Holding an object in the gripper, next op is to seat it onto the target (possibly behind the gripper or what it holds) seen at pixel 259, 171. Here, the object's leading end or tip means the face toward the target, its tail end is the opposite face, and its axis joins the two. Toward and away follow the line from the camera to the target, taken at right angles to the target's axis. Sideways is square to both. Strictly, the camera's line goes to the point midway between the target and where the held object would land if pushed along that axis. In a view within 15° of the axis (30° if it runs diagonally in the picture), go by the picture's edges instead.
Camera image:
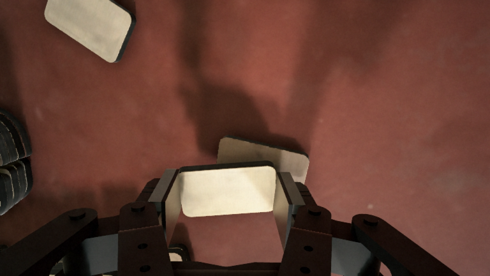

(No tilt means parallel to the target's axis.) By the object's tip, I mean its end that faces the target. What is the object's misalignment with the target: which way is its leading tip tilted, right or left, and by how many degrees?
Left, 19.8 degrees

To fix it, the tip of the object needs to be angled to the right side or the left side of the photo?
It needs to be angled to the right side.

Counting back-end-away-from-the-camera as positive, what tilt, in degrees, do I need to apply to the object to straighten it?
-5.6 degrees

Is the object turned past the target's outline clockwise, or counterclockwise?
counterclockwise

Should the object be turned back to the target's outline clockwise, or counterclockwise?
clockwise

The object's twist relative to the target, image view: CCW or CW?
CCW

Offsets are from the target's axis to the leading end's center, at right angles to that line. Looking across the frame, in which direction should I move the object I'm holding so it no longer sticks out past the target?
To the right.

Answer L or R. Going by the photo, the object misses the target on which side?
L

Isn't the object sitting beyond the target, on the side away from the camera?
Yes

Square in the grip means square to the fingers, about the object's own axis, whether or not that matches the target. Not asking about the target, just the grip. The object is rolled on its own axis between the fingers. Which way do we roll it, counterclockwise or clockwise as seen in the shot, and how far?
Clockwise, 6.9°
